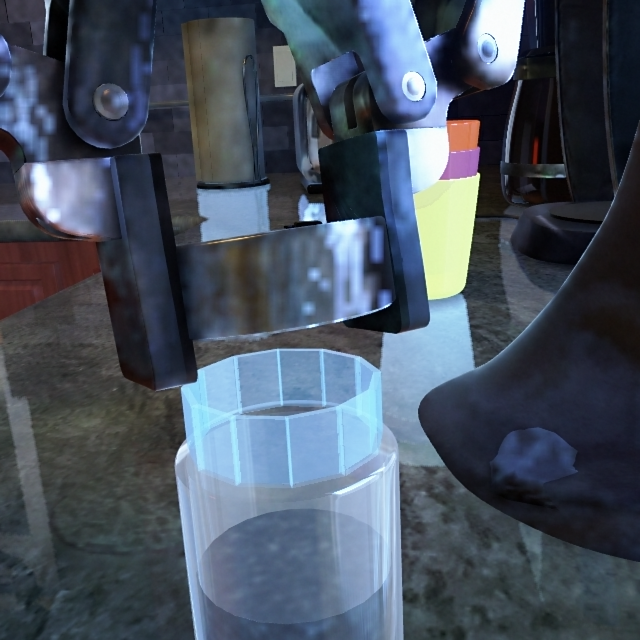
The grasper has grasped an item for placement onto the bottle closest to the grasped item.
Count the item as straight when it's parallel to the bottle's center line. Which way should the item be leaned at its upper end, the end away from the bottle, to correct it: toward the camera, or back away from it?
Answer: Toward the camera
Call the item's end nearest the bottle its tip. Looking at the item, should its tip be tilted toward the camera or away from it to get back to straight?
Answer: away
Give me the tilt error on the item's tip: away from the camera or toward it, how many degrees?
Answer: Toward the camera, 9°
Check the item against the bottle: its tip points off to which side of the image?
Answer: Right
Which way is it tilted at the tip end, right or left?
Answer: right
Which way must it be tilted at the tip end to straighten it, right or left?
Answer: left
